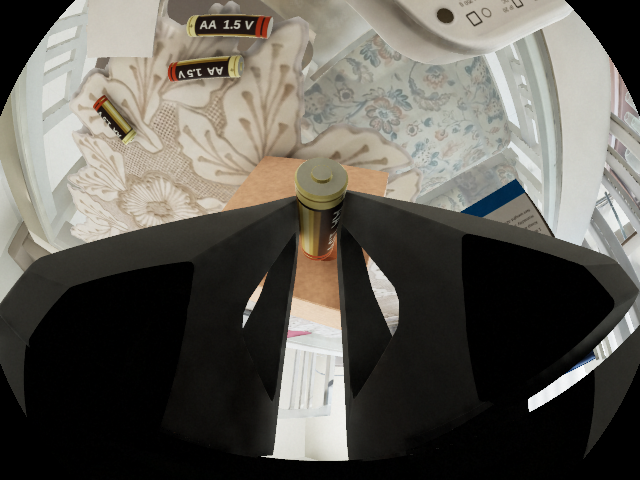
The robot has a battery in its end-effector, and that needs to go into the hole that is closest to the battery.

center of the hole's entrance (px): (326, 247)
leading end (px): (316, 246)
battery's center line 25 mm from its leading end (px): (318, 218)
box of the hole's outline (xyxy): [310, 234, 342, 261]
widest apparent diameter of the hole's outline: 32 px
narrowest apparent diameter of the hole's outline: 26 px
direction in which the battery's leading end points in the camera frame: [-0.04, 0.40, 0.92]
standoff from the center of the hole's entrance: 11.4 mm
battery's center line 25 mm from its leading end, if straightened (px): (310, 206)
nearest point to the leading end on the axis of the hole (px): (325, 233)
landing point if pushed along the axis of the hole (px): (319, 259)
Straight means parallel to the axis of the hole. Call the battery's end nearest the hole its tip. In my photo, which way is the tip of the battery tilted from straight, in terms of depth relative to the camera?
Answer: Away from the camera
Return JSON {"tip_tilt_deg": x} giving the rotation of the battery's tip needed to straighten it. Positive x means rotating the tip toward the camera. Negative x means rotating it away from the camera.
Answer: {"tip_tilt_deg": 13}
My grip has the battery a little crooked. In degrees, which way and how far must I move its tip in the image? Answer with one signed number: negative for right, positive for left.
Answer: -5°
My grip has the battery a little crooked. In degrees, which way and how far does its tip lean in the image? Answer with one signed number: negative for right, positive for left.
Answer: 5°
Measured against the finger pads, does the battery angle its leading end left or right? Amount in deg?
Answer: 0°
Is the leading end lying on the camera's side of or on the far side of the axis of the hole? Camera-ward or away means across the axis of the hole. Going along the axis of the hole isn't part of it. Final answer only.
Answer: camera's side
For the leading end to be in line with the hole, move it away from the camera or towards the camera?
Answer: away
